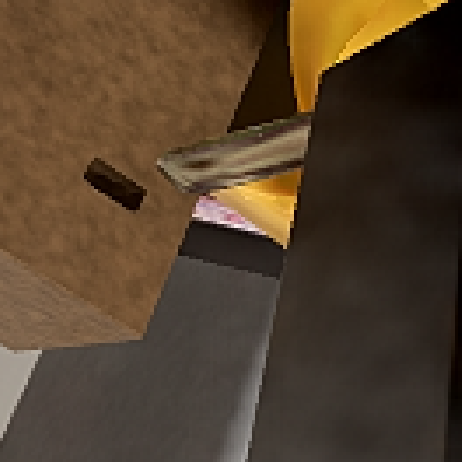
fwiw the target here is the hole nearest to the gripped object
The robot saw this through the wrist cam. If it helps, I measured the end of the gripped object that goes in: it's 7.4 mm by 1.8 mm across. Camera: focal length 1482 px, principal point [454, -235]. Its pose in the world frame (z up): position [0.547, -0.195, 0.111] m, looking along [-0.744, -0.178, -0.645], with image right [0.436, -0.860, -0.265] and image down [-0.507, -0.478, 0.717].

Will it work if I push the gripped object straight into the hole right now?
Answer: Not yet. Turn the gripped object 12 deg anticlockwise, as seen from its back end. Shift the gripped object 0.17 cm toward the viewer. Then guide it straight in.
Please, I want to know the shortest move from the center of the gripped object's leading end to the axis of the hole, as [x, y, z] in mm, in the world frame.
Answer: [0.5, 1.4, 0.8]
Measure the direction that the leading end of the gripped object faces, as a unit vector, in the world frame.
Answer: [-0.93, 0.36, 0.02]
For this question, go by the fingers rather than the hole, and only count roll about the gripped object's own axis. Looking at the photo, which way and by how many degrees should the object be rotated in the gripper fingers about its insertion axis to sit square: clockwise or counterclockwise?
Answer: counterclockwise, 12°
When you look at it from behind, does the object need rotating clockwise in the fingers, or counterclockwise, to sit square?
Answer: counterclockwise
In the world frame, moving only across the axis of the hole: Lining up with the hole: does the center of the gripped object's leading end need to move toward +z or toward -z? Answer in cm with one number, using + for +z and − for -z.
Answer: +0.08
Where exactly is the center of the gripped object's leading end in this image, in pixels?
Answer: [168, 176]
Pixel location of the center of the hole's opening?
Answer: [115, 185]
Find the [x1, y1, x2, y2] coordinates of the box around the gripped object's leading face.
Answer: [150, 157, 184, 194]
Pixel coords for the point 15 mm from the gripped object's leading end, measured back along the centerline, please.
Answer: [244, 157]
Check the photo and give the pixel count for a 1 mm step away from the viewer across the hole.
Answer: 6.7
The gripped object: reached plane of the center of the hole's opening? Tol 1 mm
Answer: No
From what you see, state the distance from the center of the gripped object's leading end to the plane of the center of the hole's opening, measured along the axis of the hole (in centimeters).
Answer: 0.90
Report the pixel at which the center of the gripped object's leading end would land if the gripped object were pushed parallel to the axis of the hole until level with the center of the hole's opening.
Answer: [126, 185]
